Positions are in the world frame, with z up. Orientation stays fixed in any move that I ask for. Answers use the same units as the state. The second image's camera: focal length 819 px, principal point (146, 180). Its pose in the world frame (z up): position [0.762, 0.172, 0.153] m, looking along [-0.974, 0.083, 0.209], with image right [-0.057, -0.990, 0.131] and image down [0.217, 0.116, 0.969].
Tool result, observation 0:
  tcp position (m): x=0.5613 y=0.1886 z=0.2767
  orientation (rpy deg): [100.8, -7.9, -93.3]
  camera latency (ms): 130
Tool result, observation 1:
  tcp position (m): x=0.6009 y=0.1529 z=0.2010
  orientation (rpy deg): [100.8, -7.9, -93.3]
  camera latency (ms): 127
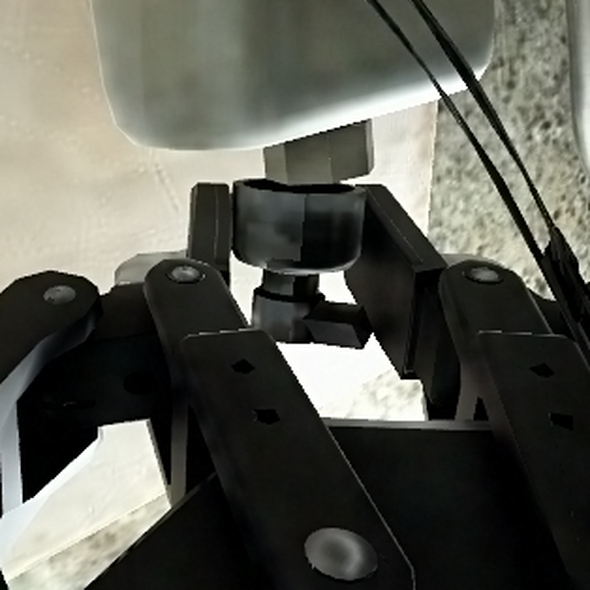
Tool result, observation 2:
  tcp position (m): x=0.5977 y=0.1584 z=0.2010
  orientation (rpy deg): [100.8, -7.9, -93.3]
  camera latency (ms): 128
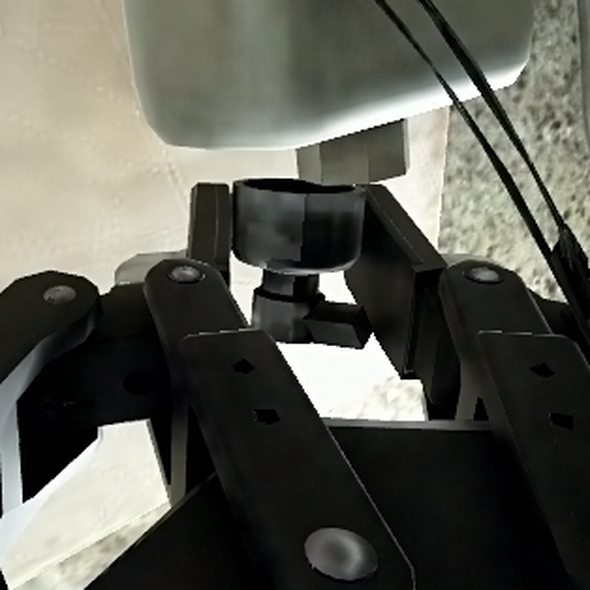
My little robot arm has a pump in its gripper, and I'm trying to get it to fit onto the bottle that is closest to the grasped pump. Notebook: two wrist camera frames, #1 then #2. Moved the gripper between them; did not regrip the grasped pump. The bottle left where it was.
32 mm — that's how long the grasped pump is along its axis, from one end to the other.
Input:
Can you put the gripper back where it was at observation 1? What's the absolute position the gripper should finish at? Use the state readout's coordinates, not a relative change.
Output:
x=0.6009 y=0.1529 z=0.2010

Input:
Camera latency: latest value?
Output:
128 ms

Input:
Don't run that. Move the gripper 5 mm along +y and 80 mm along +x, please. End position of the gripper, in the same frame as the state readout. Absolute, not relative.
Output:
x=0.6777 y=0.1634 z=0.2010
